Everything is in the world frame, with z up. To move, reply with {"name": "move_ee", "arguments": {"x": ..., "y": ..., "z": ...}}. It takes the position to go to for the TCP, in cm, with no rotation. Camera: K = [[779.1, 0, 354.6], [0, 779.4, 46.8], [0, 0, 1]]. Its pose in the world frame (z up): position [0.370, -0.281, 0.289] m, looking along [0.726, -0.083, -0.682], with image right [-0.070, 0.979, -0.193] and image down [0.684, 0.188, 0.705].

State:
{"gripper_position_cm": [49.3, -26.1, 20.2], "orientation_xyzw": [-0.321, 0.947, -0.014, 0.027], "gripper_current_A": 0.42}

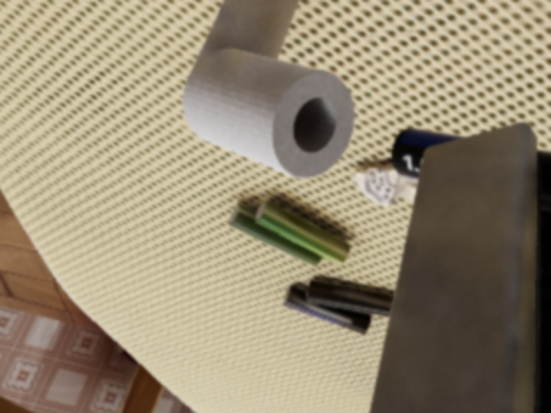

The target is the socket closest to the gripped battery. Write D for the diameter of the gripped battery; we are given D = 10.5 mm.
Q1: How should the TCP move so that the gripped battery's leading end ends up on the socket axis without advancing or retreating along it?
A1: {"name": "move_ee", "arguments": {"x": 48.8, "y": -26.7, "z": 20.6}}
